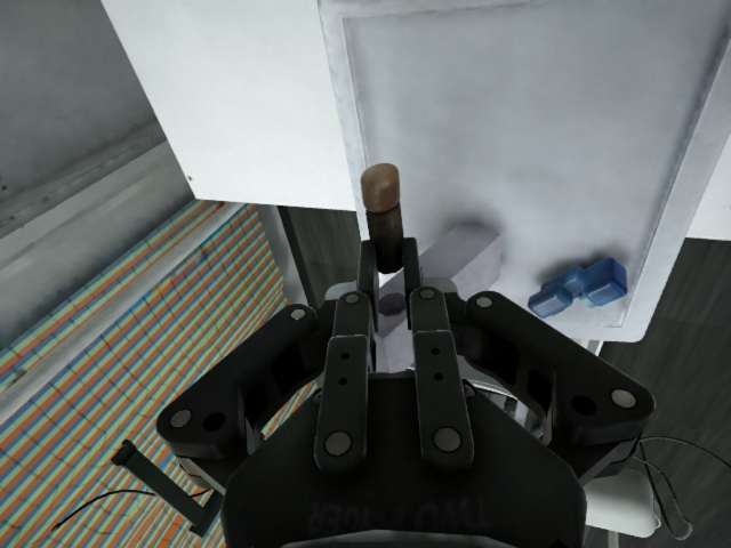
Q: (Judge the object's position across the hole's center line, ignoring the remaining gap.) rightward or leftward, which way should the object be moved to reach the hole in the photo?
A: leftward
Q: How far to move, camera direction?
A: 1.7 mm toward the camera.
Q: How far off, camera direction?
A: 1.7 mm too far from the camera.
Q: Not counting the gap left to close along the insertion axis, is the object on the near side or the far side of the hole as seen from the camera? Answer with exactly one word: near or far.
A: far
